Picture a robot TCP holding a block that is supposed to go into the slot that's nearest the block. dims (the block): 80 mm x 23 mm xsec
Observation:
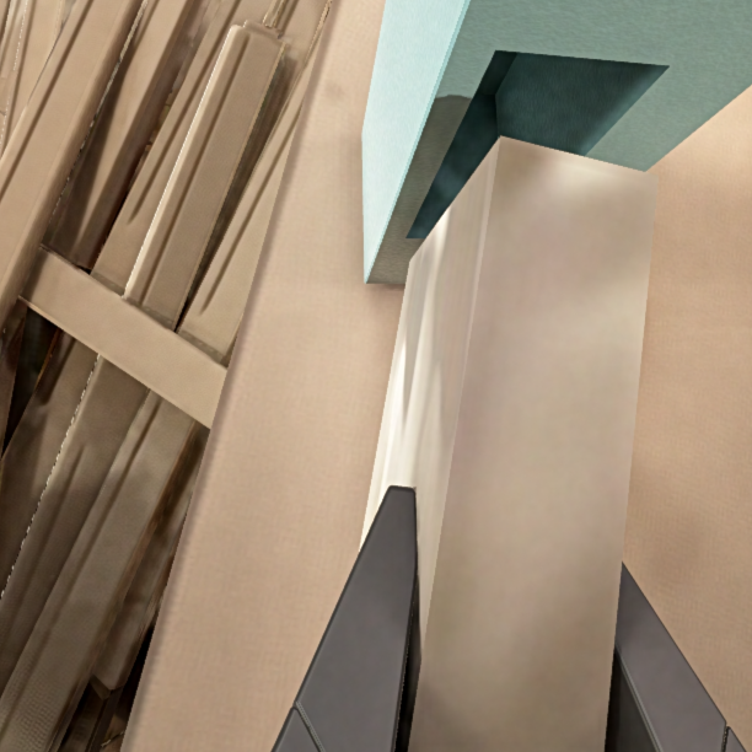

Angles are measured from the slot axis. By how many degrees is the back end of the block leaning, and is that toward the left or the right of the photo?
11°, toward the left.

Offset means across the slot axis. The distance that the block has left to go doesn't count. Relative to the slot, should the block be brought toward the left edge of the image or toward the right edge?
It should be brought toward the right edge.

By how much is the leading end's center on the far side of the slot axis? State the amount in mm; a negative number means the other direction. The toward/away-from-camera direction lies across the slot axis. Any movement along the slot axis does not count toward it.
+7

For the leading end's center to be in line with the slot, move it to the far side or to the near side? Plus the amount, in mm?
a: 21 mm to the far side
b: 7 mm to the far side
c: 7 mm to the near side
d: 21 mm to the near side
c

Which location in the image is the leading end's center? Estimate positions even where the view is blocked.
(500,229)

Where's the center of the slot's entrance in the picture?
(501,175)

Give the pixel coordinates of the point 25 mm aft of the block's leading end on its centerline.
(481,360)

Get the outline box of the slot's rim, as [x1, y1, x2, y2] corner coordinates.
[405, 49, 670, 240]

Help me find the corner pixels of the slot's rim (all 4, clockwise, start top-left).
(495,49), (670,65), (504,240), (405,238)

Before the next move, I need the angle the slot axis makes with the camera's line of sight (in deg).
69

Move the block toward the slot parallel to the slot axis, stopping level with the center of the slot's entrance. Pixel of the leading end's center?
(498,189)

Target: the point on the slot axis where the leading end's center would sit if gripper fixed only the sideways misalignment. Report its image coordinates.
(504,217)
